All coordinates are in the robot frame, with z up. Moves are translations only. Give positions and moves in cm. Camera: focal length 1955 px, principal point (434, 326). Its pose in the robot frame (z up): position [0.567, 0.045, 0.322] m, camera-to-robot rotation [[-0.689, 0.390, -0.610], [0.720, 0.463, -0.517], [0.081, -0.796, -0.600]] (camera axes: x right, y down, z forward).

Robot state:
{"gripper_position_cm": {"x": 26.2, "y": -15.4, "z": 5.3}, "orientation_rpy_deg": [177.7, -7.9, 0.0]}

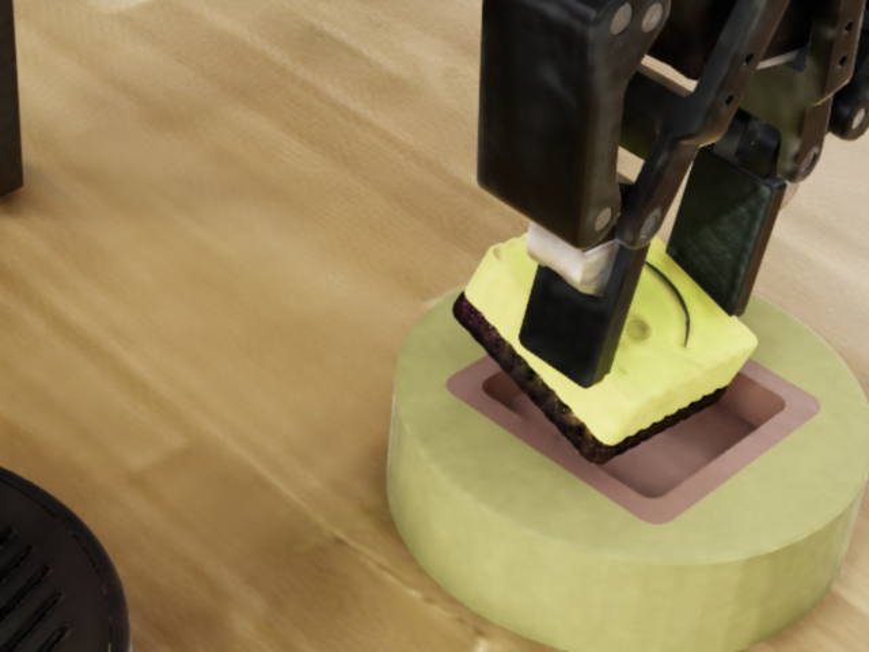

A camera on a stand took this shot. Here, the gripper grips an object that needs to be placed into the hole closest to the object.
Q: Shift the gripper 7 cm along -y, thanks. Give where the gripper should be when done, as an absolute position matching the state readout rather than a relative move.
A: {"x": 26.2, "y": -22.4, "z": 5.3}

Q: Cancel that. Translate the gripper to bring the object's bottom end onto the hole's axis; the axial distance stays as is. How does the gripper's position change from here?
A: {"x": -1.0, "y": 0.9, "z": 0.0}

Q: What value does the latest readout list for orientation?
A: [177.7, -7.9, 0.0]
